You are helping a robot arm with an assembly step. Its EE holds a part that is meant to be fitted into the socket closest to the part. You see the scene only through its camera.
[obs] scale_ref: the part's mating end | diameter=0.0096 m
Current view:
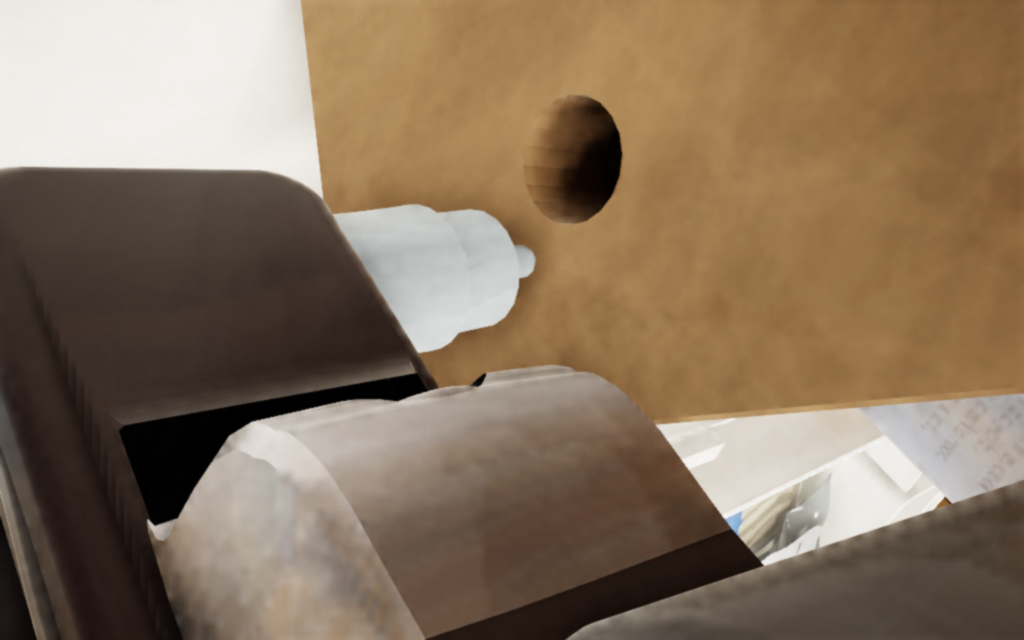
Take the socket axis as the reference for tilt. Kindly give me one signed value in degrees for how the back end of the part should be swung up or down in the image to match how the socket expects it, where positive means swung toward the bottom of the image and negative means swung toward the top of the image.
-6°

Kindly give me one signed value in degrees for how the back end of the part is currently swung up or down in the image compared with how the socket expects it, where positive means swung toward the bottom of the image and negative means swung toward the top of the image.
+6°

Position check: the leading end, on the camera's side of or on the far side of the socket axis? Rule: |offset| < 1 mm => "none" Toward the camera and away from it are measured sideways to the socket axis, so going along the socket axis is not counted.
Far side

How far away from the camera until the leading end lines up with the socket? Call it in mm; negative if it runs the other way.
-2

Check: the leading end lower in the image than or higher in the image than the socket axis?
Lower

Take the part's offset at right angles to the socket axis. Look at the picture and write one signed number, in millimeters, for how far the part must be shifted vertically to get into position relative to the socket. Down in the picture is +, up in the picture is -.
-9 mm
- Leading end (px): [530, 259]
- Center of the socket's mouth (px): [570, 159]
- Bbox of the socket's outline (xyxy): [523, 94, 622, 224]
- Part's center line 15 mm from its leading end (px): [397, 281]
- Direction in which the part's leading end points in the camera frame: [0.68, -0.15, 0.72]
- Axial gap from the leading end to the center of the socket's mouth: 2 mm
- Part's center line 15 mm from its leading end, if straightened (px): [395, 259]
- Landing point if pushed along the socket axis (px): [547, 259]
